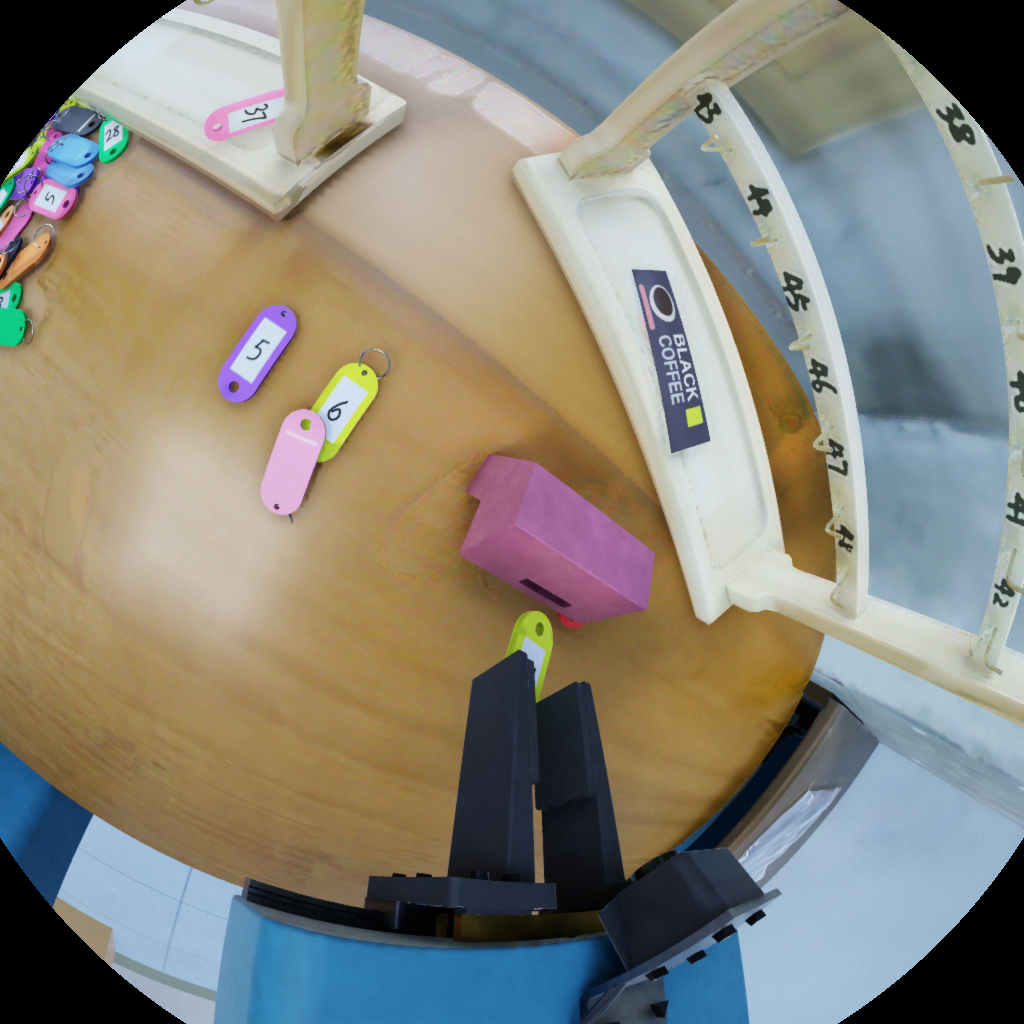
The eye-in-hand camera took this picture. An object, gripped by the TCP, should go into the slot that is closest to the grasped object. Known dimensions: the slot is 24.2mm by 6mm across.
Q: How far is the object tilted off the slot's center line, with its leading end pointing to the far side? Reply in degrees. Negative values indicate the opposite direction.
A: 1

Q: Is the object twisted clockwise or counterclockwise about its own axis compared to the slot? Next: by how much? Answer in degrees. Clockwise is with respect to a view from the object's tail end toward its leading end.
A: Clockwise, 17°

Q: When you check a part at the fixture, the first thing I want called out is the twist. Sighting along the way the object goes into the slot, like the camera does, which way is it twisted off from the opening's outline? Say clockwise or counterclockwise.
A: clockwise

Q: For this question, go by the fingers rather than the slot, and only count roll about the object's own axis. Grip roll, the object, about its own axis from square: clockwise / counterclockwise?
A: Clockwise

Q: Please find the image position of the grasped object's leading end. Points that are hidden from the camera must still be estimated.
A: [540, 614]

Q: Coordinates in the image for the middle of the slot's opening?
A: [545, 593]

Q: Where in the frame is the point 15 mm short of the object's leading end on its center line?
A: [530, 650]

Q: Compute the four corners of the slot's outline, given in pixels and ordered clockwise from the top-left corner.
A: [517, 581], [527, 578], [572, 605], [563, 607]

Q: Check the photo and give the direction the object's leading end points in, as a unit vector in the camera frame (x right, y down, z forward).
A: [0.27, -0.78, 0.57]

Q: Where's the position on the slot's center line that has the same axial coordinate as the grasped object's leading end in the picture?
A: [539, 616]

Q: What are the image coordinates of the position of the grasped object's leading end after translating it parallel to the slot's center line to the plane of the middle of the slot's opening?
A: [547, 591]
